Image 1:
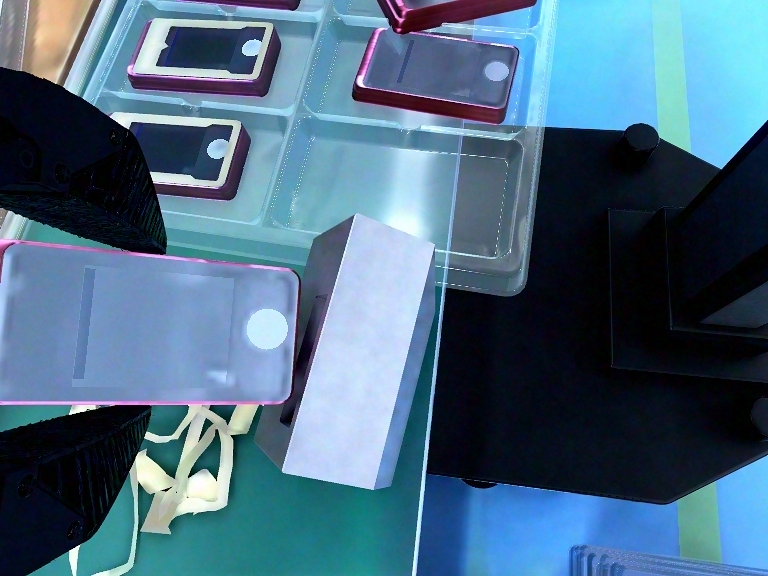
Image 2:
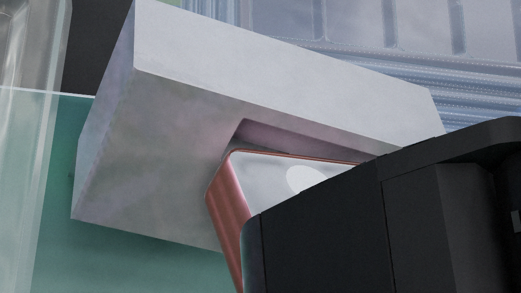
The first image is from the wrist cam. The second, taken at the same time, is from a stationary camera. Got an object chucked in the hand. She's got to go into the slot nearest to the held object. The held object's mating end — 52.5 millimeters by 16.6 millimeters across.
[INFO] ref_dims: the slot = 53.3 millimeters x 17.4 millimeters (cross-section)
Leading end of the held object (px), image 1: (293, 335)
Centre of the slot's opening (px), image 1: (303, 358)
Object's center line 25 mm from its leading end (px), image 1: (229, 332)
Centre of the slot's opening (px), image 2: (314, 163)
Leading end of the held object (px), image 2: (290, 175)
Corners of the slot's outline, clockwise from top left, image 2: (242, 117), (407, 164), (378, 204), (218, 161)
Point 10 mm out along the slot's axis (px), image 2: (319, 186)
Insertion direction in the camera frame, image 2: [-0.10, -0.65, 0.75]
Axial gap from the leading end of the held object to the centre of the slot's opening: 6.0 mm
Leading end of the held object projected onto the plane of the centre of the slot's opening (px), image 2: (288, 161)
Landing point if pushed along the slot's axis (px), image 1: (307, 339)
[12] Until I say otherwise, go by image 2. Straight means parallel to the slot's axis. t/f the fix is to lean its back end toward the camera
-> true
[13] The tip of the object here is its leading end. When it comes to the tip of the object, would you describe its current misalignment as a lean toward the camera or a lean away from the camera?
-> Toward
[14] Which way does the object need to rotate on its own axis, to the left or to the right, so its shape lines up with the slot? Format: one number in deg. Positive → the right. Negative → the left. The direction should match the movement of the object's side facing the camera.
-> -0.9
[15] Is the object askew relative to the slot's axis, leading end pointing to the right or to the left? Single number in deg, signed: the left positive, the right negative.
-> 10.8
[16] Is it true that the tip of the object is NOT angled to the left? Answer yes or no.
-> no
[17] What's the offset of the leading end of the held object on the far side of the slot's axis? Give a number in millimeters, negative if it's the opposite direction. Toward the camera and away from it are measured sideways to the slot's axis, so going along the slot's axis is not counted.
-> -2.7
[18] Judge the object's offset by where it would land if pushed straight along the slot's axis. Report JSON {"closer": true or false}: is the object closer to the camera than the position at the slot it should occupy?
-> {"closer": true}
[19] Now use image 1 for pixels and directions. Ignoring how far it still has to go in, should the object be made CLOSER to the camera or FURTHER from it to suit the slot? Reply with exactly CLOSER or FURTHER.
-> CLOSER
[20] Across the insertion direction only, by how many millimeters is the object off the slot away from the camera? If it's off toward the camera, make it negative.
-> +2.1 mm
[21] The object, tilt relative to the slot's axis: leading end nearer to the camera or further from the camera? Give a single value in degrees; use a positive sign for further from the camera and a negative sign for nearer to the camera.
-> 0.7
